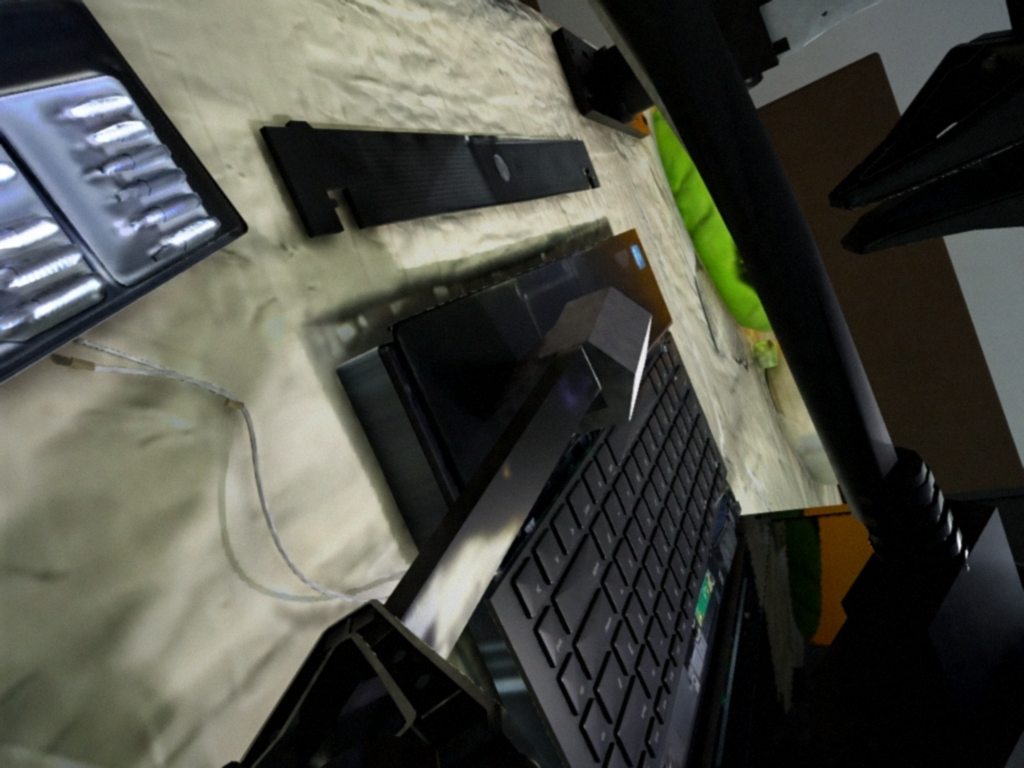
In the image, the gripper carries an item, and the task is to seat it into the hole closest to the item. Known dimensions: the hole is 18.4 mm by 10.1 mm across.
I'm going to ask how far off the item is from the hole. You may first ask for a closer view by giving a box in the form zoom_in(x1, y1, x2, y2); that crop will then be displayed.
zoom_in(380, 170, 690, 480)
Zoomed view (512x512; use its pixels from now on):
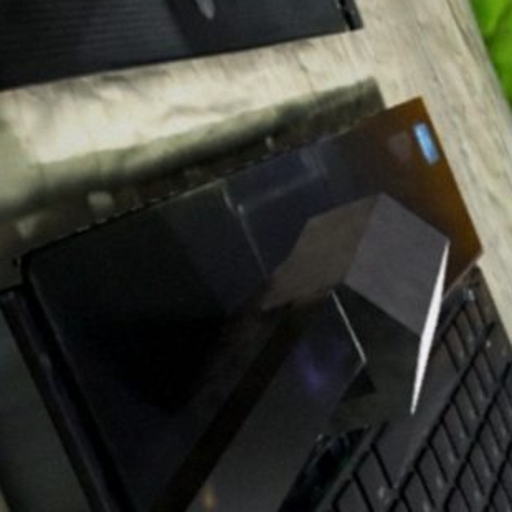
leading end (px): (332, 329)
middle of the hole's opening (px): (337, 363)
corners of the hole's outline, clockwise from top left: (295, 333), (340, 318), (378, 392), (334, 405)
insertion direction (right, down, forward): [0.28, -0.51, 0.82]
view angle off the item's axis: 41°
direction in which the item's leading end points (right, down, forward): [0.42, -0.58, 0.70]
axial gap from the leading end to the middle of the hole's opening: 0.75 cm
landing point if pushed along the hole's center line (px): (339, 310)
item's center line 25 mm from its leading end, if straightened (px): (304, 399)
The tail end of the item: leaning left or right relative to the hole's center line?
left
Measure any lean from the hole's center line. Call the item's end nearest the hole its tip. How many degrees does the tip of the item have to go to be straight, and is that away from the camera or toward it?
9°, away from the camera
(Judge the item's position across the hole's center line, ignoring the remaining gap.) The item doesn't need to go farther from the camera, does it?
Yes, it does.
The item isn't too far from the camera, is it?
No, it isn't.
